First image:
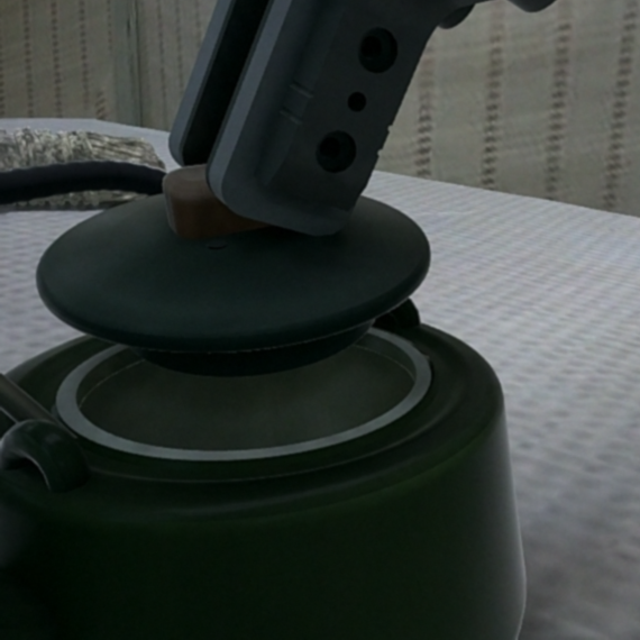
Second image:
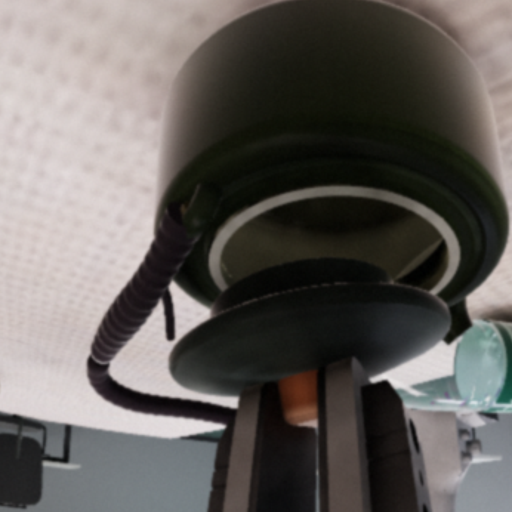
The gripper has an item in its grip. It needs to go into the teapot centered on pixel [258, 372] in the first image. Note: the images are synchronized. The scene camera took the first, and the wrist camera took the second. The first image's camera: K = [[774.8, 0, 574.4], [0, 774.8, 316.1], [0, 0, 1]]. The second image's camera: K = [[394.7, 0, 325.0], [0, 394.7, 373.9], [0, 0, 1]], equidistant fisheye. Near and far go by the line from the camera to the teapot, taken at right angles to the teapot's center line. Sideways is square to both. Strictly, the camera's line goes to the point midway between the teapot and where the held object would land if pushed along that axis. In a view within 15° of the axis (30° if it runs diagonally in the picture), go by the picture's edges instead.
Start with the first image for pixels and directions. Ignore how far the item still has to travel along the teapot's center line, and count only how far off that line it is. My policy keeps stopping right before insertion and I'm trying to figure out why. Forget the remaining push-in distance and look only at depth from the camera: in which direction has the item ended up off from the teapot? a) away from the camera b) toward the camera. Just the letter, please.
a
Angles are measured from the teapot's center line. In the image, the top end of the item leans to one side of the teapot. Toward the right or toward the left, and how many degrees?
Toward the left, 3°
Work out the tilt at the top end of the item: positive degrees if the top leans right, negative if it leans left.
-3°
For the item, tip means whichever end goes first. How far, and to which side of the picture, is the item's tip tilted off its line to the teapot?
3° to the right
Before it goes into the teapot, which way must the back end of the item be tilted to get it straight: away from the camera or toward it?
The back end must be tilted 9° away from the camera.
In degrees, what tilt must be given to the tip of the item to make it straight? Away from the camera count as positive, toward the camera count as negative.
-9°
